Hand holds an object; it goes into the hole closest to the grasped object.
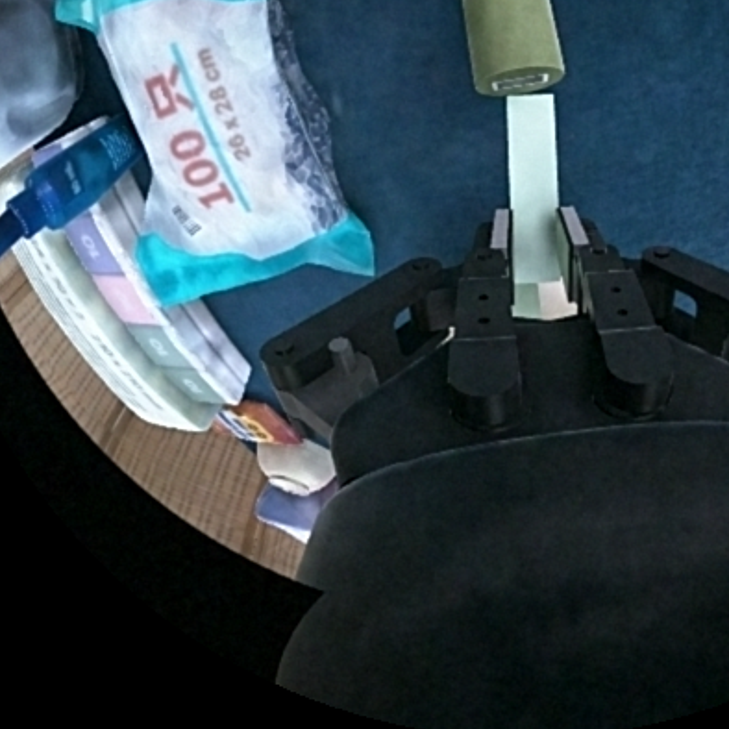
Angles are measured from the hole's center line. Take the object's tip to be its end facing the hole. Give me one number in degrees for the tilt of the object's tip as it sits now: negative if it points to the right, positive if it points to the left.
-8°
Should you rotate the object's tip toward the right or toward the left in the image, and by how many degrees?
Toward the left, 8°
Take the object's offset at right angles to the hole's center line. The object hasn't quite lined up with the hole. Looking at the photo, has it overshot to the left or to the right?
It has overshot to the right.
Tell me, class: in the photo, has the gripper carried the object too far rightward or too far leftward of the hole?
It has carried it too far rightward.
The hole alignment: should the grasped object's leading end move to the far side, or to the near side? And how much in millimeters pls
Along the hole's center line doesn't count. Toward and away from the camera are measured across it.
Hard to tell from this view: somewhere between 1.0 mm to the far side and 13.0 mm to the far side. I'd look again from closer, or from another side.
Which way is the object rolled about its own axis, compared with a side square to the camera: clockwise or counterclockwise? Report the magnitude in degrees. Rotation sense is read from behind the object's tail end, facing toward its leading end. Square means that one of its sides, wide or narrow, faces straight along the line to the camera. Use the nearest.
Clockwise, 3°
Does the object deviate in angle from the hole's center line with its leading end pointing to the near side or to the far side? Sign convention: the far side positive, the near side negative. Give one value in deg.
0
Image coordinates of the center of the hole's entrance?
(520, 82)
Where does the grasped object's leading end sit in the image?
(529, 97)
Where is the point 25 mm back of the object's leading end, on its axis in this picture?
(532, 157)
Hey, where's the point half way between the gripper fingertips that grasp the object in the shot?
(536, 238)
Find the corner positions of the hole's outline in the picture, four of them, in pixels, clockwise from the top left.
(496, 83), (544, 74), (543, 81), (497, 89)
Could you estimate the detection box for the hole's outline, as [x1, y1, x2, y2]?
[496, 74, 544, 89]
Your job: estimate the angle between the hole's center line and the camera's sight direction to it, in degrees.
74°
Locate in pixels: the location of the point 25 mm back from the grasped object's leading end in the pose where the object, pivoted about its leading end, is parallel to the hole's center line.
(540, 156)
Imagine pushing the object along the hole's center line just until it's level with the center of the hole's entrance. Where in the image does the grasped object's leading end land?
(526, 78)
